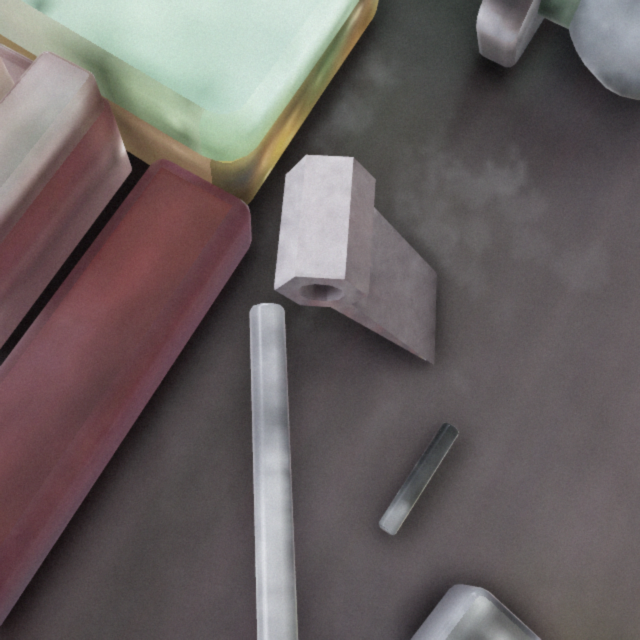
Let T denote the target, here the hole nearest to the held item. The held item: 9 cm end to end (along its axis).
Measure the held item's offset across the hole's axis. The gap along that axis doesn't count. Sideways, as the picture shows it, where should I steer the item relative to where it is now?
Further right
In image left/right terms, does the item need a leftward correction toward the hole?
No
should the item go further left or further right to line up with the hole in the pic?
further right
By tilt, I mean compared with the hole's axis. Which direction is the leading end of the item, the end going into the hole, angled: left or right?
left
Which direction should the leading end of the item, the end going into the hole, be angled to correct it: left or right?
right
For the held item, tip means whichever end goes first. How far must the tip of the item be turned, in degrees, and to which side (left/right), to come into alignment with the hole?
8 degrees, right
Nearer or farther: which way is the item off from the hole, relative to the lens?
Nearer
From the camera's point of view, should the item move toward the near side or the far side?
Toward the far side.
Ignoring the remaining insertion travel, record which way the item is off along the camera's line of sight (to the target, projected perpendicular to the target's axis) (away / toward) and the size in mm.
Toward, 2.6 mm
